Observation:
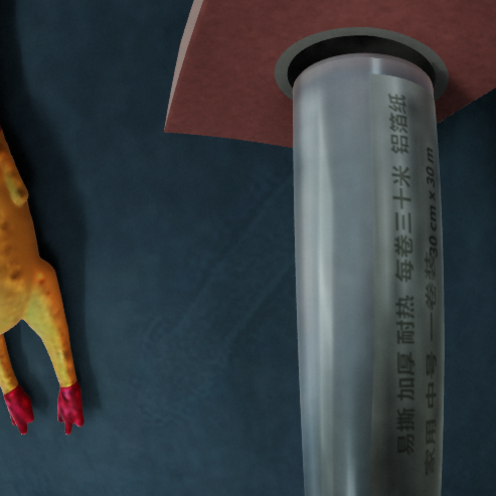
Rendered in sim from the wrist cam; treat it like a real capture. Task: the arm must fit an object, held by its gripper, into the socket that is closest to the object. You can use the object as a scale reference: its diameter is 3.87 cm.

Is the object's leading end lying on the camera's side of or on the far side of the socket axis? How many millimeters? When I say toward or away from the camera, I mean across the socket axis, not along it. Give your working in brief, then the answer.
Leading end at (362, 83), socket at (361, 78)
Gap along the axis ≈ 3.9 mm
Pushed straight in, it lands at (362, 73)
Its miss has a component of 4.9 px towards the camera
Scale that way ≈ 1.87 px/mm
Offset = 4.9 / 1.87 = 2.6 mm
Final answer: 2.6 mm to the camera's side
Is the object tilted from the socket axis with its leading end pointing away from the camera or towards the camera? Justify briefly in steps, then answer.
If it were straight, the object would be seen about 54° from end-on
It's seen about 59° from end-on
Its back end leans 59 - 54 = 5° away from the camera, so its leading end points towards the camera
Final answer: Towards
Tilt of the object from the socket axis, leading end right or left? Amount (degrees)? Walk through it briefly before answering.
Leading end at (362, 83)
50 mm back along its center line: (368, 240)
If it were straight, that would be at (356, 235)
The difference has a component of 12.3 px right
At about 3.87 px/mm, that's 12.3 / 3.87 = 3.2 mm
Its back end leans asin(3.2 / 50) = 4° that way, so its leading end points left
Final answer: 4° left
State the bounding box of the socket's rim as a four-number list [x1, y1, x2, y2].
[287, 35, 435, 113]
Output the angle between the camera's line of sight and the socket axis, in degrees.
53
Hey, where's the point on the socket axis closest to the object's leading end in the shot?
(361, 88)
